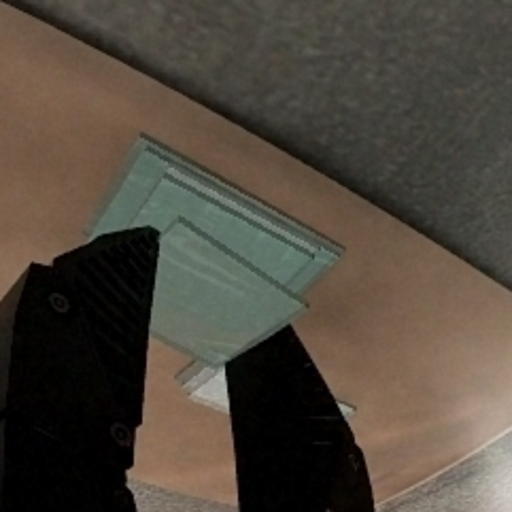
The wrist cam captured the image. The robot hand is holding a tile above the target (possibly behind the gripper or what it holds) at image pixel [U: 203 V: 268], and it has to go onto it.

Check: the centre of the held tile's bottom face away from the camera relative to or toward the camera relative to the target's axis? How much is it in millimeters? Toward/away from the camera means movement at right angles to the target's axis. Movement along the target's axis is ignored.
away, 6.4 mm

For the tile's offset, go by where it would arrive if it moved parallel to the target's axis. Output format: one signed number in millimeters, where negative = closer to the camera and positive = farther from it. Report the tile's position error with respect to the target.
6.4

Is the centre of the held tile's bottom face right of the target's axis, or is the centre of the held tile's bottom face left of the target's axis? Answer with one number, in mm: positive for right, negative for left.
0.0
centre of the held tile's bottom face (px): (200, 300)

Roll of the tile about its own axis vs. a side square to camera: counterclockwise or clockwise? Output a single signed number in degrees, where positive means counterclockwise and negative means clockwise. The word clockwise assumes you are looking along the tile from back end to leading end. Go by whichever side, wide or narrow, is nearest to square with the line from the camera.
-34.7
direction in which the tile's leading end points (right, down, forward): [0.10, -0.55, 0.83]

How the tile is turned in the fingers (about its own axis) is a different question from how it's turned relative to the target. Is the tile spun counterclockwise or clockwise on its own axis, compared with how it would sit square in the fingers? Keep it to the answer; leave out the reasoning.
counterclockwise
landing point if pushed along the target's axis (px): (202, 282)

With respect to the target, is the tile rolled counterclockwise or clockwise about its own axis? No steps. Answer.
clockwise

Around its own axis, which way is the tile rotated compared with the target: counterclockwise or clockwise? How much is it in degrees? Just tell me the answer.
clockwise, 7.4°
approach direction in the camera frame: [0.10, -0.55, 0.83]
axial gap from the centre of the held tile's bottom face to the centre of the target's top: 8.2 mm
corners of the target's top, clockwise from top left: (163, 176), (316, 260), (234, 337), (97, 272)

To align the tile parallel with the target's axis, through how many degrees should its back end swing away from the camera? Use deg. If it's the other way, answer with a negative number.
-0.3
